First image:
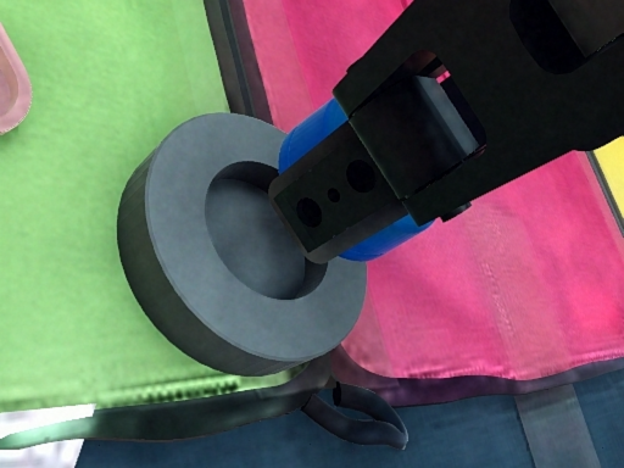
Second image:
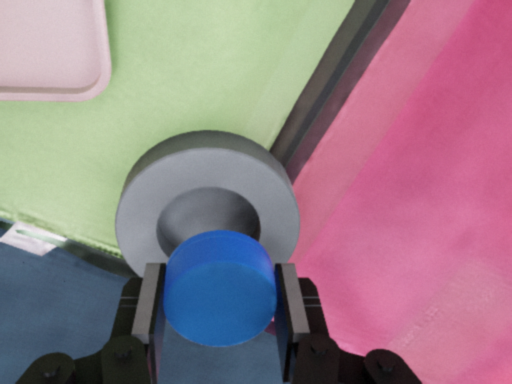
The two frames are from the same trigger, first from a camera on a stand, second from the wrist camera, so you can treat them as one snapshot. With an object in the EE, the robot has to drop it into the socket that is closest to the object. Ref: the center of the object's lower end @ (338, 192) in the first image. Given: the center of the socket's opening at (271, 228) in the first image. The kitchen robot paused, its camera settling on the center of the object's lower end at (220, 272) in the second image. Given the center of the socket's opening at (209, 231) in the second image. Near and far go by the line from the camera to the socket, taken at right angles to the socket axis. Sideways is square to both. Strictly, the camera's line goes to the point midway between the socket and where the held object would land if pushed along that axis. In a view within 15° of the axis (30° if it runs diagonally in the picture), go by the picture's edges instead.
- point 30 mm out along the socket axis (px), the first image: (340, 180)
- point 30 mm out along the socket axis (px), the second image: (209, 279)
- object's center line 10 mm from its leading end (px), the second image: (220, 290)
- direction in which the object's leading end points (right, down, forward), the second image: [-0.08, -0.50, 0.86]
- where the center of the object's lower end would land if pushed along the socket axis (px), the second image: (218, 235)
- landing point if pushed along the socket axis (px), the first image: (283, 229)
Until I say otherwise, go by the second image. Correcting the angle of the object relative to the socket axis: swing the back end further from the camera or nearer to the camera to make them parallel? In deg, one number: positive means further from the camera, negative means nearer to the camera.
0
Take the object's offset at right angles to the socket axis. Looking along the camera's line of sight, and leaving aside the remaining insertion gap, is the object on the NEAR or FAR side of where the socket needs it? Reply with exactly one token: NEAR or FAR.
FAR
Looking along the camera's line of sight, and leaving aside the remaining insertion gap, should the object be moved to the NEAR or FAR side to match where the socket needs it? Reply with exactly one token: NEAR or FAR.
NEAR
